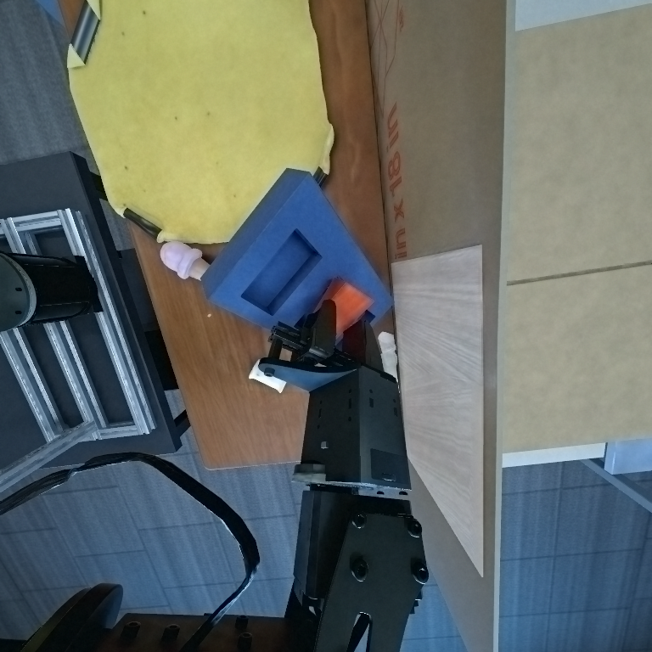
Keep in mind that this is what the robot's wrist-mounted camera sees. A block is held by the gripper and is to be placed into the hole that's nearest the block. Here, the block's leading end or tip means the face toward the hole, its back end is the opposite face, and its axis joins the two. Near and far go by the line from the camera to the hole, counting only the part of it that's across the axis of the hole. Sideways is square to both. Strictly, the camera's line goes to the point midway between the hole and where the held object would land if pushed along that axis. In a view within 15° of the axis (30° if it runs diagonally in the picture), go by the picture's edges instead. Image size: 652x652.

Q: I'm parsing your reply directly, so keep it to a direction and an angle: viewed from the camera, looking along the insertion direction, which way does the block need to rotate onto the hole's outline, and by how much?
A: clockwise 10.3°
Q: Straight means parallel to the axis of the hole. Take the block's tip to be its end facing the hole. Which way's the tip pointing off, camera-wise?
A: Away from the camera.
